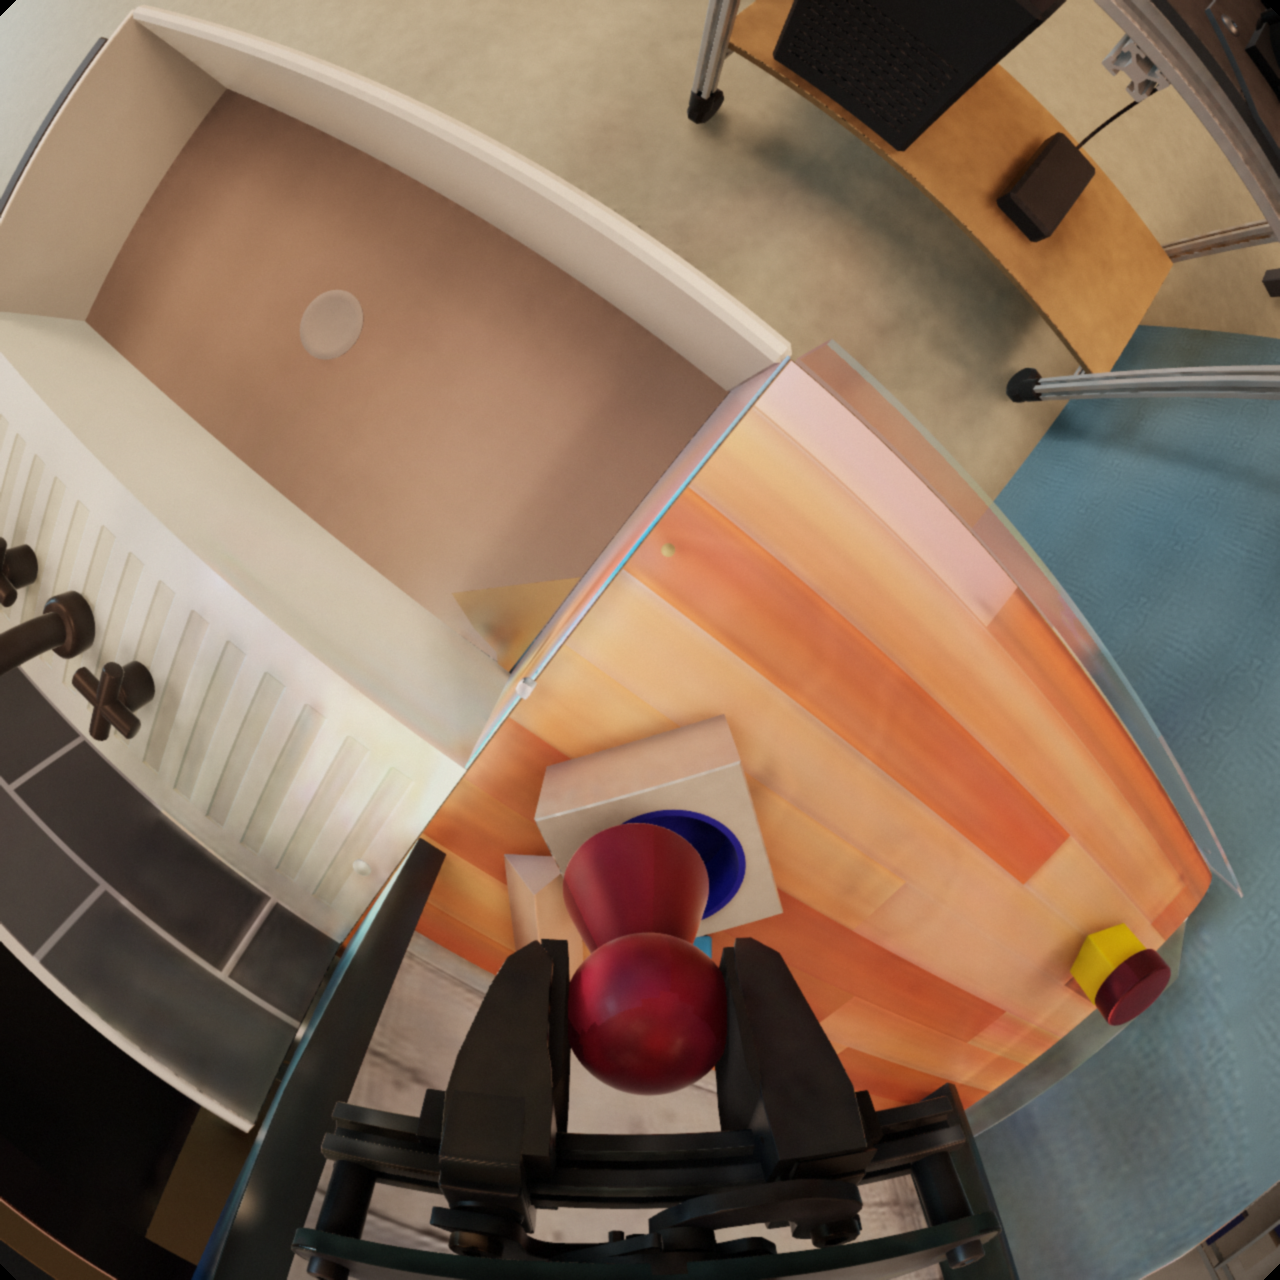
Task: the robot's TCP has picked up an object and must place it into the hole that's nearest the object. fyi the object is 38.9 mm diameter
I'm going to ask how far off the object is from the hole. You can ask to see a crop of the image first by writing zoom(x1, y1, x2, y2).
zoom(230, 600, 910, 1280)
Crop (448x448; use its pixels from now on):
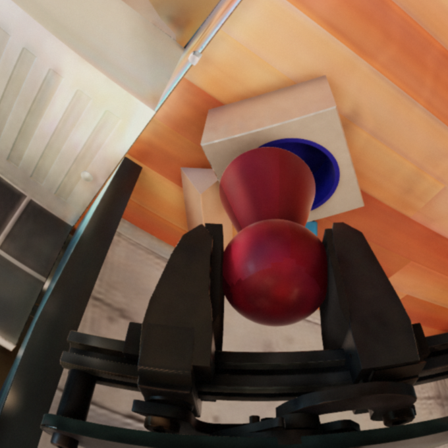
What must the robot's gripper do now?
Swing the object's back end 2 deg to the left and 14 deg further from the camera, pivoting on its leading end. Shift the object 9.6 mm to the right and 8.3 mm further from the camera. Then slide it straight in.
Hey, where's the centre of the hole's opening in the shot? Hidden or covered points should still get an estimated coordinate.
(289, 179)
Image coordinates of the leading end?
(267, 189)
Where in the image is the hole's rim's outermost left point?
(243, 182)
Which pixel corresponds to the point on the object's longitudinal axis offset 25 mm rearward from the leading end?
(269, 220)
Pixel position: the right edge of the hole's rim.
(335, 176)
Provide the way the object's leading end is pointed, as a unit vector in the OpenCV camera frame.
[-0.04, -0.05, 1.00]
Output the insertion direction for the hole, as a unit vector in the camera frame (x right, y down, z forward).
[-0.02, -0.30, 0.95]
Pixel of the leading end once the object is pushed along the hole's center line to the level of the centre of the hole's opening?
(266, 166)
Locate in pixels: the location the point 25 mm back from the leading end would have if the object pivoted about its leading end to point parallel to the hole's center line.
(268, 233)
